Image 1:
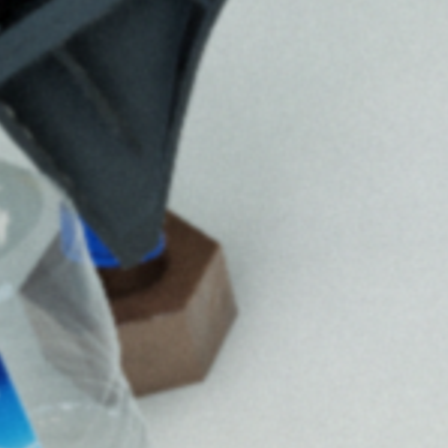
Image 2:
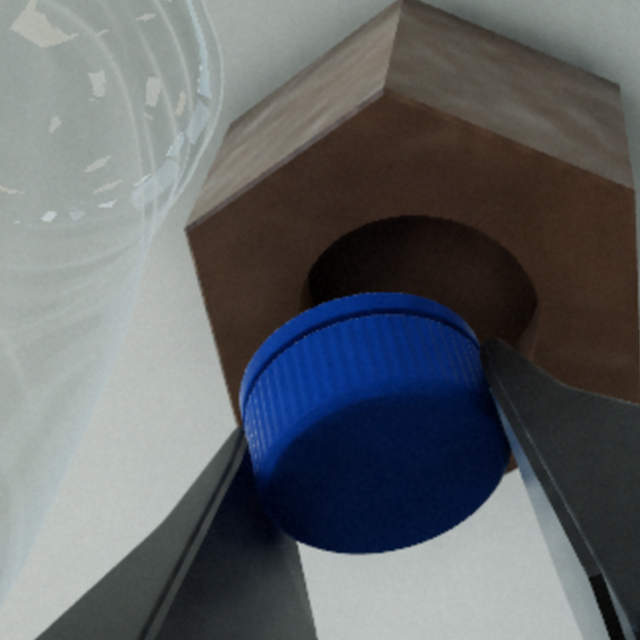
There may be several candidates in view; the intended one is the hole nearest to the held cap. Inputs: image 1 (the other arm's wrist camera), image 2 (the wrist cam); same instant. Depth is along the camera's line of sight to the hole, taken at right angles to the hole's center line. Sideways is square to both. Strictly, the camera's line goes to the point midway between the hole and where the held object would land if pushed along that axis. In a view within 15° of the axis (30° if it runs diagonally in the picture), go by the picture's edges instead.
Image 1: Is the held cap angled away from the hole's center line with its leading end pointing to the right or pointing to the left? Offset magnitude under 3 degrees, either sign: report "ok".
left

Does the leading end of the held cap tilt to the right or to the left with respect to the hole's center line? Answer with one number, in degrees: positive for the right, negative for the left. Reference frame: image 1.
-12

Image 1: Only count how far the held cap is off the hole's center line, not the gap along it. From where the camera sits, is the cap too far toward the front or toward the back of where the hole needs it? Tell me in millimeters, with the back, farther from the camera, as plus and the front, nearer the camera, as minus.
-6.1 mm

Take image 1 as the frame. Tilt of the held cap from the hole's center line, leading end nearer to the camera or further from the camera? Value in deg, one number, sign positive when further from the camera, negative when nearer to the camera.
-15

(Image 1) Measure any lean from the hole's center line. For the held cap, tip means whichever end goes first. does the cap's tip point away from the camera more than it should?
no
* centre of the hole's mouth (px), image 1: (120, 265)
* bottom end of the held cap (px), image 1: (113, 247)
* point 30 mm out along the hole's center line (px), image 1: (96, 191)
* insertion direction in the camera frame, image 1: [0.05, 0.70, 0.71]
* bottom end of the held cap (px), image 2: (362, 385)
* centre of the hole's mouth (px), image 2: (418, 321)
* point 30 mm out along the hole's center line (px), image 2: (399, 473)
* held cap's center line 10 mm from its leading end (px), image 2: (379, 445)
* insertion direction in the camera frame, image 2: [0.11, -0.58, 0.81]
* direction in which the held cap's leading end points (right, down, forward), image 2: [-0.19, -0.69, 0.70]
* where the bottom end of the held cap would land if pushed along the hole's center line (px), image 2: (372, 327)
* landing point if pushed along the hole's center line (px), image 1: (123, 277)
